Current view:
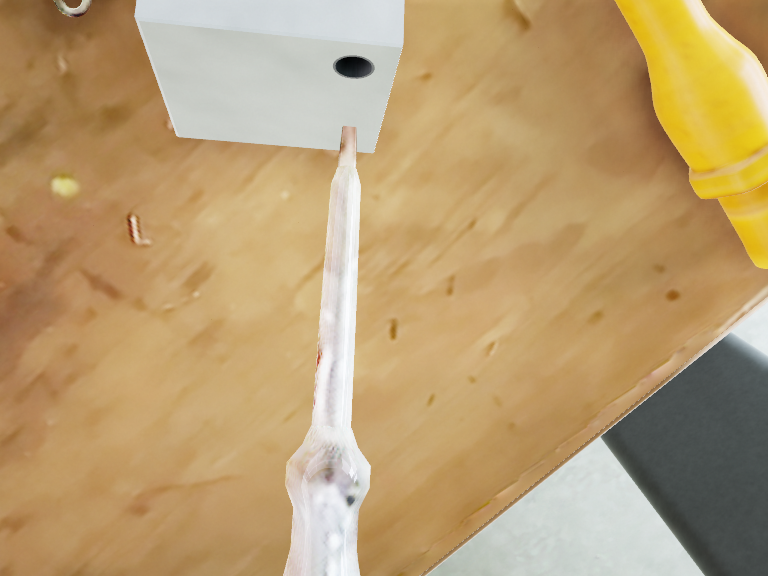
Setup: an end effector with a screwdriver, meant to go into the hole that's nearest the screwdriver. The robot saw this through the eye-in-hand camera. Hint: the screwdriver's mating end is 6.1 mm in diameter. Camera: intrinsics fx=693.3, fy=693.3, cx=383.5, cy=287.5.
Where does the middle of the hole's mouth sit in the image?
(353, 67)
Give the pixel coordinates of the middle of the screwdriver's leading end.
(349, 126)
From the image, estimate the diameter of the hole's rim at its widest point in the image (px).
37
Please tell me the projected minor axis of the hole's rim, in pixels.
21
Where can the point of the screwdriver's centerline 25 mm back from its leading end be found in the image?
(341, 256)
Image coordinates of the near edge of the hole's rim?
(354, 56)
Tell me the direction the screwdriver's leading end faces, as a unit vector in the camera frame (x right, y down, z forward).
[0.04, -0.97, 0.24]
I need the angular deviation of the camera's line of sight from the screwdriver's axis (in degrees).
63.0
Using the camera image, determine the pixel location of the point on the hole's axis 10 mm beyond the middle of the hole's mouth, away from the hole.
(351, 117)
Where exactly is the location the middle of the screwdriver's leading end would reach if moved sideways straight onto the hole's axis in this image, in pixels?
(351, 112)
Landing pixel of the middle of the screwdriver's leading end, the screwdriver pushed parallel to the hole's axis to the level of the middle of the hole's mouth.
(351, 83)
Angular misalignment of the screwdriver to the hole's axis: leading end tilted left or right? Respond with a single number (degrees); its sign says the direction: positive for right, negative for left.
0.9
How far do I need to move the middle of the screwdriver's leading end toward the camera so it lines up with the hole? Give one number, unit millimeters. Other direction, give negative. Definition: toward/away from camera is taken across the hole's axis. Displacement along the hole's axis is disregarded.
6
